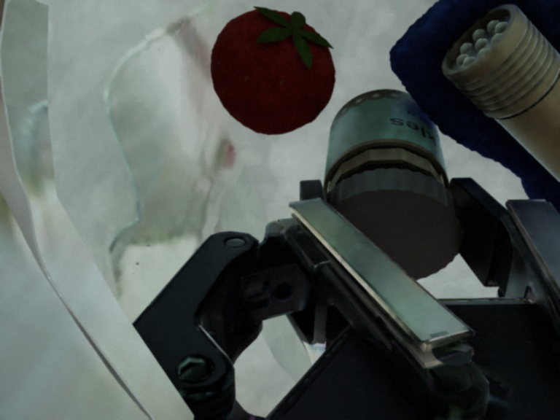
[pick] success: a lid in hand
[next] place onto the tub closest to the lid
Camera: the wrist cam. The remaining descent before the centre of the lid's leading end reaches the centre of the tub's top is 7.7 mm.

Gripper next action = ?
Swing the lid's back end 6 degrees towards the camera, pivoting on its leading end. Then push it straight on.
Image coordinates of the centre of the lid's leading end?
(386, 220)
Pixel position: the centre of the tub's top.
(385, 207)
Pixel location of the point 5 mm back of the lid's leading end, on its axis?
(387, 231)
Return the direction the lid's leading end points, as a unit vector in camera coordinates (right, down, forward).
[0.13, -0.71, 0.69]
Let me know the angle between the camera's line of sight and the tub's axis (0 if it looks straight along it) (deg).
39 degrees
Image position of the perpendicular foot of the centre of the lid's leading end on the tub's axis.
(385, 221)
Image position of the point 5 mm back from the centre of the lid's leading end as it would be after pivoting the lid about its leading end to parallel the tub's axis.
(387, 230)
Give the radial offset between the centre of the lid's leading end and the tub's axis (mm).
0.6 mm
